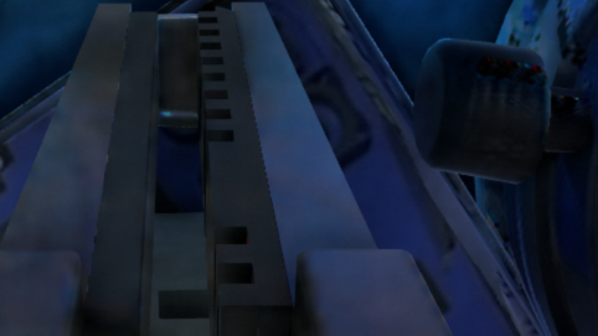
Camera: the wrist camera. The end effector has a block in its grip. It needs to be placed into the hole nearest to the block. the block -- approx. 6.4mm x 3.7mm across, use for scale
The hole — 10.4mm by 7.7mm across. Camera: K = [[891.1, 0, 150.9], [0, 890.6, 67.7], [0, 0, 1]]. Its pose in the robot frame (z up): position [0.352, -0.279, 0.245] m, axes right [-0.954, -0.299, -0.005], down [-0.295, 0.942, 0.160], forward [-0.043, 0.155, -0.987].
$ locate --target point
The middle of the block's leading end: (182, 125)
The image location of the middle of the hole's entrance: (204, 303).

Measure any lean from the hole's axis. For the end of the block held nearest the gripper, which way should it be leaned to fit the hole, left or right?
left
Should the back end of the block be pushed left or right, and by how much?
Left, 2°
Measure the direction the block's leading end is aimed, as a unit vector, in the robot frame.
[-0.30, 0.95, -0.01]
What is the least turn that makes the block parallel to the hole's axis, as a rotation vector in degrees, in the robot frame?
[1, 0, 2]
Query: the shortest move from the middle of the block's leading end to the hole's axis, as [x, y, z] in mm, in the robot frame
[-1.8, -0.6, 3.8]
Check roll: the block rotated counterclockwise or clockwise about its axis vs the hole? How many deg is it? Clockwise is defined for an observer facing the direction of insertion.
counterclockwise, 8°
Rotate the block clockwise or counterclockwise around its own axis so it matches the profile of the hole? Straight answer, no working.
clockwise
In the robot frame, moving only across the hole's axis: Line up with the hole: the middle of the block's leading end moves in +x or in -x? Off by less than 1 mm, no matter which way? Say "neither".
-x
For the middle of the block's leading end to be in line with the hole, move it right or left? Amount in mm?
right, 2 mm
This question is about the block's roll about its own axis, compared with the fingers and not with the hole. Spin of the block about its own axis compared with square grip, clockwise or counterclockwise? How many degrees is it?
counterclockwise, 9°
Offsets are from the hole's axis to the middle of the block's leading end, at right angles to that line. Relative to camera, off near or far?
Far
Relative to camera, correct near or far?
Near
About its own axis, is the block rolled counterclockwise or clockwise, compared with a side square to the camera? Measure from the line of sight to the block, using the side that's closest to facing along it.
counterclockwise
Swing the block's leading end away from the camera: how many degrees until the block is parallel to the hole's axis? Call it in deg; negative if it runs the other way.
-1
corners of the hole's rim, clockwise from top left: (158, 290), (246, 288), (253, 317), (157, 319)
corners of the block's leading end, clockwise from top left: (152, 122), (206, 120), (212, 128), (156, 130)
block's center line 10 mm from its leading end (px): (182, 38)
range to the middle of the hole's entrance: 10.4 cm
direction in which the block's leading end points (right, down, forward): [0.00, 0.99, 0.17]
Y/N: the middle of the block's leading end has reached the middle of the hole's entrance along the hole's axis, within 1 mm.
no
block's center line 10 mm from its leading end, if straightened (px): (179, 38)
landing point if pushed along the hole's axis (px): (186, 290)
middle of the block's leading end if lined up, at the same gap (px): (200, 132)
